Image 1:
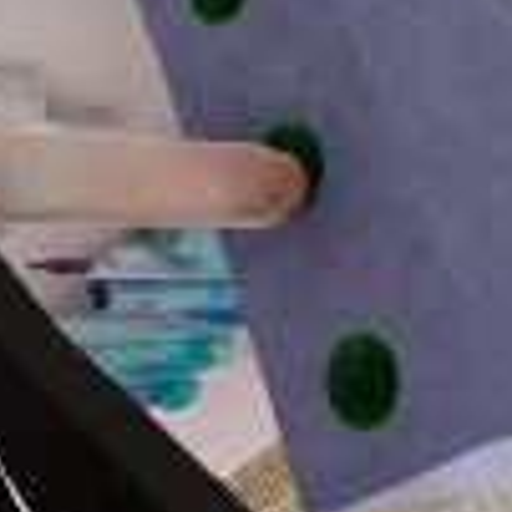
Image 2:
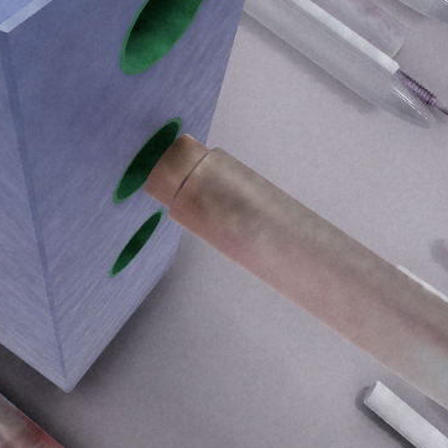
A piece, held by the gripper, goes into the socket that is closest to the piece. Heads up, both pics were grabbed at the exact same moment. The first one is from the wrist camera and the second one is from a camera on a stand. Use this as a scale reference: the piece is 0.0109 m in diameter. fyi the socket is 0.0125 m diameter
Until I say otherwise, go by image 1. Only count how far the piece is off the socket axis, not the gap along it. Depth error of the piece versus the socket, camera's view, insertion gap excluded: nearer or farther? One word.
nearer
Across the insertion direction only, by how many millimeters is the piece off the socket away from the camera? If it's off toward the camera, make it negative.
-2 mm
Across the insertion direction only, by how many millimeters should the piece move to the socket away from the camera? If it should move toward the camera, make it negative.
+2 mm
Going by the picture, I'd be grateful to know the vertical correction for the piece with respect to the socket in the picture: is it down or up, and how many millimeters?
Up, 2 mm
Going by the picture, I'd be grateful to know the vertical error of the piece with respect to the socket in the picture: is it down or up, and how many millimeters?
Down, 2 mm
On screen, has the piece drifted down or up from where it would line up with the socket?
Down
